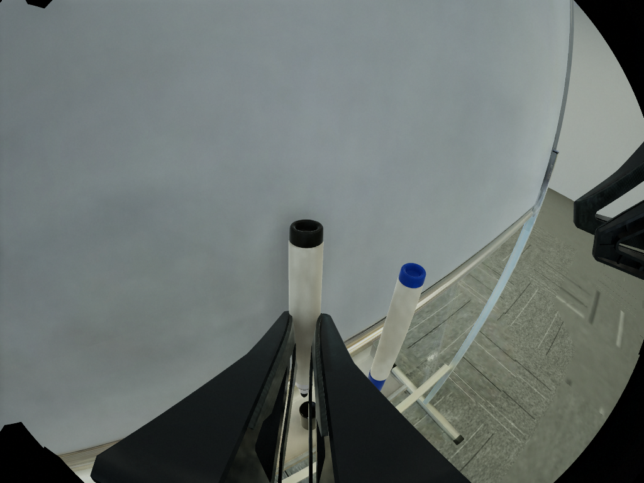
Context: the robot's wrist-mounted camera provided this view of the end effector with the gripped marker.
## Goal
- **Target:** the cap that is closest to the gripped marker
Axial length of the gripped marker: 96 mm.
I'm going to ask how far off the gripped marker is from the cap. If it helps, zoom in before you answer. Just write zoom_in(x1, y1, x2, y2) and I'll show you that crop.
zoom_in(260, 330, 360, 430)
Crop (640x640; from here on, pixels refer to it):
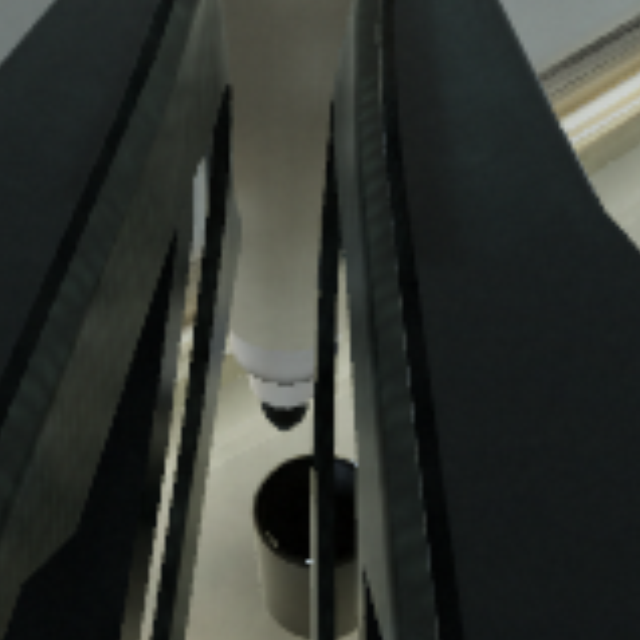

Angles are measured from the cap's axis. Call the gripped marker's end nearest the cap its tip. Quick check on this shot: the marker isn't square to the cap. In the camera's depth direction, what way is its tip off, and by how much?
Toward the camera, 6°

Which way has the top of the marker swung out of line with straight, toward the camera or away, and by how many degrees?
Away from the camera, 6°

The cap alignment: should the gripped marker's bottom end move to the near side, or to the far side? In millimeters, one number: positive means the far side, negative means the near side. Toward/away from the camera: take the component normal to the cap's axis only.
-6.7

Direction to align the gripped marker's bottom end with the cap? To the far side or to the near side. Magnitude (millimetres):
Near side, 6.7 mm

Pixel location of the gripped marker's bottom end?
(284, 424)

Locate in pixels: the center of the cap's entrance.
(319, 509)

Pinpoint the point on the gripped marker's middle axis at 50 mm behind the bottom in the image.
(287, 24)

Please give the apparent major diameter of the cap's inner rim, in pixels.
113 px

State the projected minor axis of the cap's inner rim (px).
98 px

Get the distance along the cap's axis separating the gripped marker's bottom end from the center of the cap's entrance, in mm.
2.6 mm

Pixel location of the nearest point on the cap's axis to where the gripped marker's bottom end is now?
(319, 498)

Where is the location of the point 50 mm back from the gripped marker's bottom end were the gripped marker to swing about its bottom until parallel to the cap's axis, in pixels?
(278, 90)

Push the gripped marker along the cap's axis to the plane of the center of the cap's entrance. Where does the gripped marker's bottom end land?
(285, 435)
